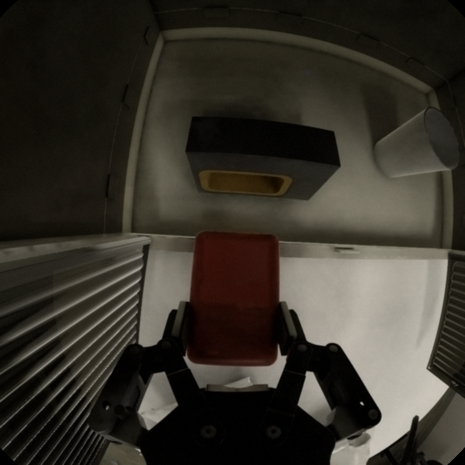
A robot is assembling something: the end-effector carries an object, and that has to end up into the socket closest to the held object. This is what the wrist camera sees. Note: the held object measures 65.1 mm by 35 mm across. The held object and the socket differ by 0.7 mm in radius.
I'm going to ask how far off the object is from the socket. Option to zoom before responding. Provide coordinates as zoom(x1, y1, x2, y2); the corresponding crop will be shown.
zoom(100, 140, 390, 430)
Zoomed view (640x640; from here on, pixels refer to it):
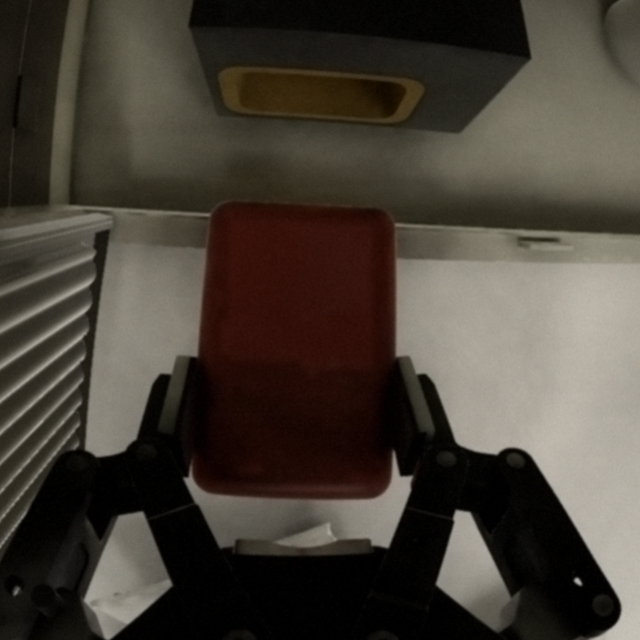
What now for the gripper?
Swing the object's tail end 6° further from the camera, pivoting on its leading end. Shift the object 4.6 mm to the right and 2.9 mm further from the camera. Then push it straight in.
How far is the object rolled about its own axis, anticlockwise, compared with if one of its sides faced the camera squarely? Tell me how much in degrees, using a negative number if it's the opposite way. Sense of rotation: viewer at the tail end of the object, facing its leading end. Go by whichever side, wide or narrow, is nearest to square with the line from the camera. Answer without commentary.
-2
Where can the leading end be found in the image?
(302, 213)
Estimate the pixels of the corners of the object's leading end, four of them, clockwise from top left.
(219, 196), (388, 204), (373, 227), (227, 220)
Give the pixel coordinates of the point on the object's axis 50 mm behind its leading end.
(296, 351)
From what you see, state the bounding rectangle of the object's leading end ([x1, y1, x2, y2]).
[219, 196, 388, 227]
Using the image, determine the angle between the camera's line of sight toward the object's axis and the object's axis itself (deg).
72°
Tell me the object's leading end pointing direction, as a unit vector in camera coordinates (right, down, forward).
[0.04, -0.94, 0.33]
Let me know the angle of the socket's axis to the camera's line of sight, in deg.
64°
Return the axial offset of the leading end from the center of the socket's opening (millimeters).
48.5 mm
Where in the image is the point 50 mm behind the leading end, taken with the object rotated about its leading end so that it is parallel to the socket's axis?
(294, 350)
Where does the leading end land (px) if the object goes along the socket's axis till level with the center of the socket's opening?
(308, 93)
